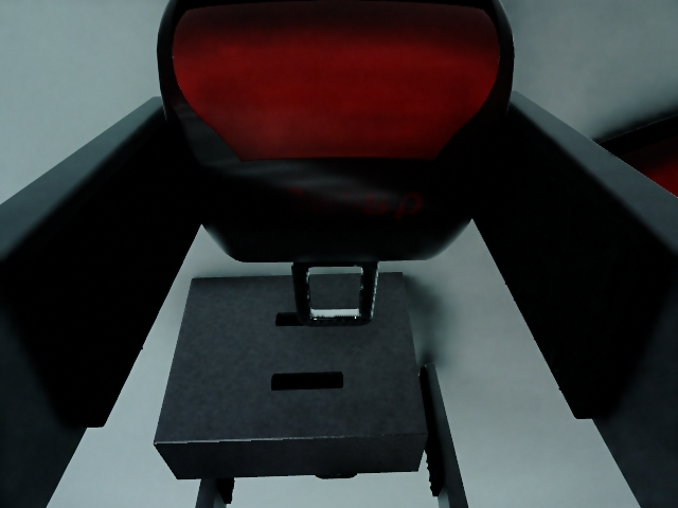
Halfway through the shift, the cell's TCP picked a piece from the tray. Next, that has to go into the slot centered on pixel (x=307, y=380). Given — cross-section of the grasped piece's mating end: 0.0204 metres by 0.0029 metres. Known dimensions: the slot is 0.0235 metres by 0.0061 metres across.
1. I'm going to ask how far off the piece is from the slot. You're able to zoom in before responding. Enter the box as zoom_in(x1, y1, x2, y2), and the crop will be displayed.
zoom_in(190, 110, 580, 500)
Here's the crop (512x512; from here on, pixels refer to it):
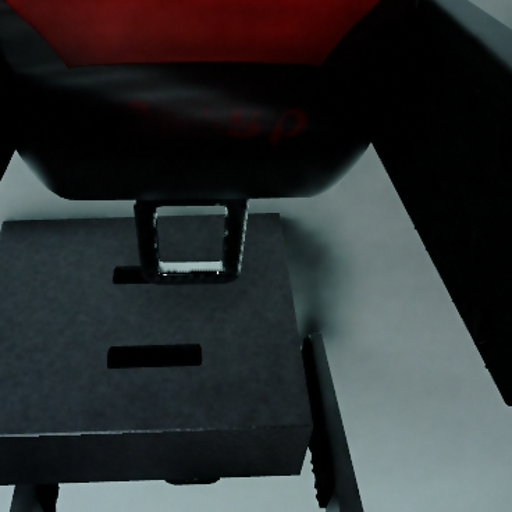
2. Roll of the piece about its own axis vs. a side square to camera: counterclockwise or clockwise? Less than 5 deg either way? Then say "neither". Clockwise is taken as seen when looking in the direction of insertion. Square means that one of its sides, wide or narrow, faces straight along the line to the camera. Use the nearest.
neither
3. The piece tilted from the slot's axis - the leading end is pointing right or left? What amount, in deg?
Left, 1 deg
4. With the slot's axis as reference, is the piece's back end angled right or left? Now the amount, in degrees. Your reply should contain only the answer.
Right, 1 deg
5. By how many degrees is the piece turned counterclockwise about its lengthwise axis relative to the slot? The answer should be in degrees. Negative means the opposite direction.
0
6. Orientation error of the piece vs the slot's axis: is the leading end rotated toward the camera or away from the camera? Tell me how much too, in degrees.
Away, 7 deg
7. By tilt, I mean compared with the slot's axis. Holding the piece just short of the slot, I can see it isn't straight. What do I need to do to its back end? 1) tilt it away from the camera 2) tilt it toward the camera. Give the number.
1
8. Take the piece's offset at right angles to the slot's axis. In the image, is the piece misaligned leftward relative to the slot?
No
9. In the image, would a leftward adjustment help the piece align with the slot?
Yes
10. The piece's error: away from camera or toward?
Toward the camera.
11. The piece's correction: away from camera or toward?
Away from the camera.
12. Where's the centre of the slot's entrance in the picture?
(154, 355)
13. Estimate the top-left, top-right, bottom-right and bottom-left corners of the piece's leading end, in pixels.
(147, 274), (233, 273), (234, 285), (147, 286)
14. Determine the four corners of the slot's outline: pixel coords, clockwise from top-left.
(108, 346), (201, 343), (202, 365), (106, 368)
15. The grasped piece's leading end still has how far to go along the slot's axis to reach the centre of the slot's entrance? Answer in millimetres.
32.6 mm
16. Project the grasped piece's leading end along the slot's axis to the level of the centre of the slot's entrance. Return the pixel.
(193, 357)
